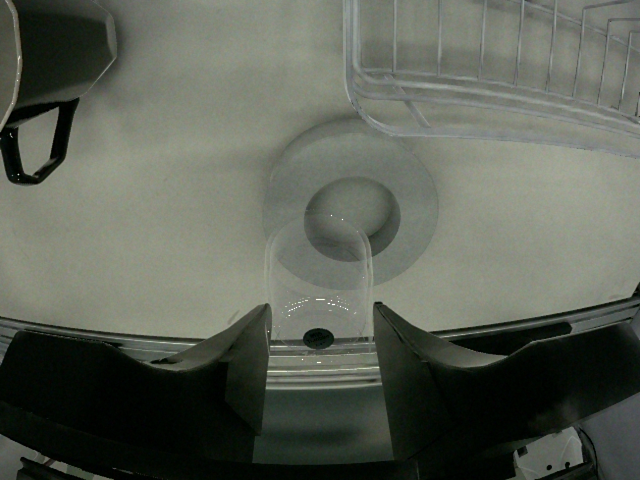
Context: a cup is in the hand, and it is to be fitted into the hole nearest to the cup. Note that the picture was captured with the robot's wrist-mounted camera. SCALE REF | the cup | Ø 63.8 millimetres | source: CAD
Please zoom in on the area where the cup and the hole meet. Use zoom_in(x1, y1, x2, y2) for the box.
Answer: zoom_in(120, 100, 430, 410)
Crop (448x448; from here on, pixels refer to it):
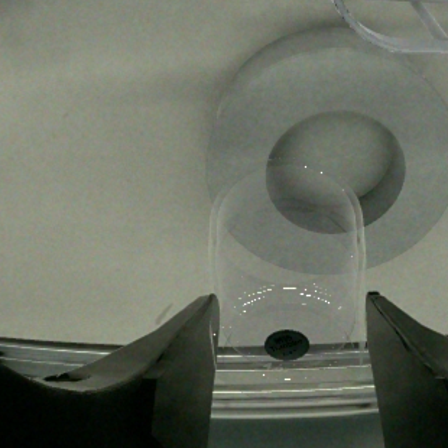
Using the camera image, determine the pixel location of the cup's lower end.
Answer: (286, 228)
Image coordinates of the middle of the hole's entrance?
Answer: (336, 176)
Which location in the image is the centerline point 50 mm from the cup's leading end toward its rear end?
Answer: (287, 309)
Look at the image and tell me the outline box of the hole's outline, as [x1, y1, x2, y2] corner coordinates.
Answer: [265, 110, 405, 234]
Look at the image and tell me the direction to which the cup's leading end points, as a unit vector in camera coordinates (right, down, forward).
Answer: [-0.01, -0.48, 0.88]
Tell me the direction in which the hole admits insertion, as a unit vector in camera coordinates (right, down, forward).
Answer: [-0.03, -0.54, 0.84]
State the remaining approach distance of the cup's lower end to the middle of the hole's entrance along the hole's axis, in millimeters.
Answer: 28 mm
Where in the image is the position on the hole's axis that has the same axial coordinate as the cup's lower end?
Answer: (344, 210)
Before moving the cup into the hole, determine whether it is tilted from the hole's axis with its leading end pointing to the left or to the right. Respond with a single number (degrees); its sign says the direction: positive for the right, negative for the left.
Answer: 0.3
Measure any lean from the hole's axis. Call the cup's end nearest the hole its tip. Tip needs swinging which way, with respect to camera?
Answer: Toward the camera.
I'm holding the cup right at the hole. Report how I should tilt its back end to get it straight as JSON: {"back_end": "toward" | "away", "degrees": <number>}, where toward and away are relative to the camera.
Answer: {"back_end": "away", "degrees": 4.0}
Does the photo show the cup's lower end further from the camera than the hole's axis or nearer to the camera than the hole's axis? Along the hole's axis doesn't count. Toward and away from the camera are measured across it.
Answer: further
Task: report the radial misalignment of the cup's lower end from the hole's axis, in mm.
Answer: 25 mm
